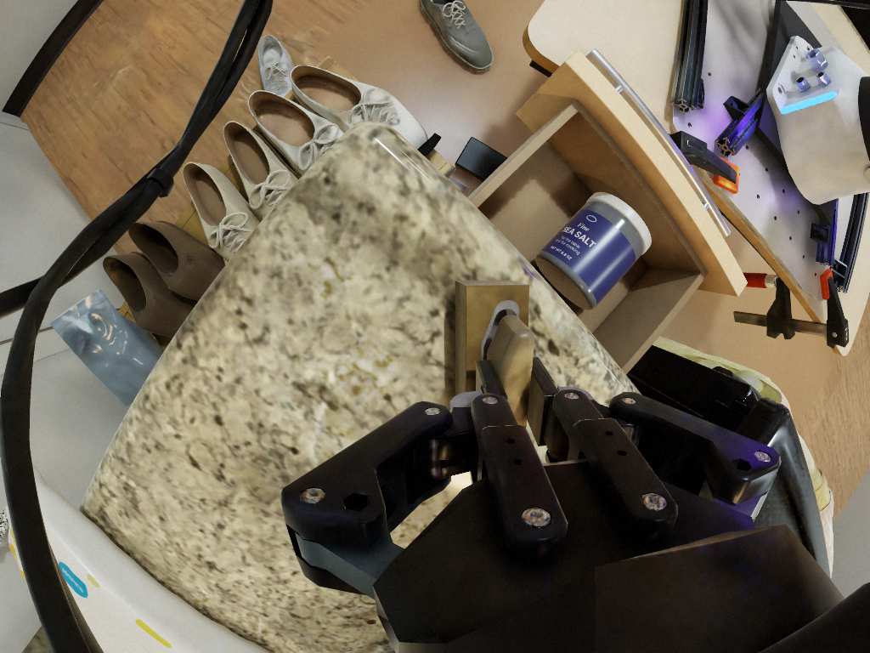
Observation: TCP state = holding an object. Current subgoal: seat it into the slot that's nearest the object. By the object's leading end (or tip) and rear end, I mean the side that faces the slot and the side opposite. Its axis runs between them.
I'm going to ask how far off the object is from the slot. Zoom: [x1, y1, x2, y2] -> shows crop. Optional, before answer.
[350, 260, 550, 460]
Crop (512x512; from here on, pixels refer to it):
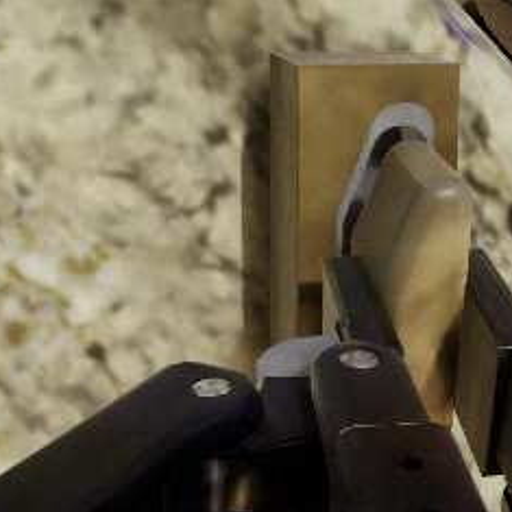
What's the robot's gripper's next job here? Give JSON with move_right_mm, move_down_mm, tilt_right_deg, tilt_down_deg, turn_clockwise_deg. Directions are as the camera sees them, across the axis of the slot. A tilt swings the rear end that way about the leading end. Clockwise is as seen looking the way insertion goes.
{"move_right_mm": 0.2, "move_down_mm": -0.3, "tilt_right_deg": 4, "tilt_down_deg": -6, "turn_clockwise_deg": 0}
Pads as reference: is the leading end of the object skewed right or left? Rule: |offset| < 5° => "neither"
neither
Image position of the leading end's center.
(384, 288)
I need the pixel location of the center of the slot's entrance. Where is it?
(381, 282)
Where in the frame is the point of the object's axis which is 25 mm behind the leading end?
(412, 351)
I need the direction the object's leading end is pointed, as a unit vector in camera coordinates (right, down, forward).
[-0.03, -0.28, 0.96]
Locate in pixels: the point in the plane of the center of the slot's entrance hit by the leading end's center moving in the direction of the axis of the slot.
(379, 283)
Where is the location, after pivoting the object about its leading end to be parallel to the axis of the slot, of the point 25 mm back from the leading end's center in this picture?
(424, 335)
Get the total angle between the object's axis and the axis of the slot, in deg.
7.0°
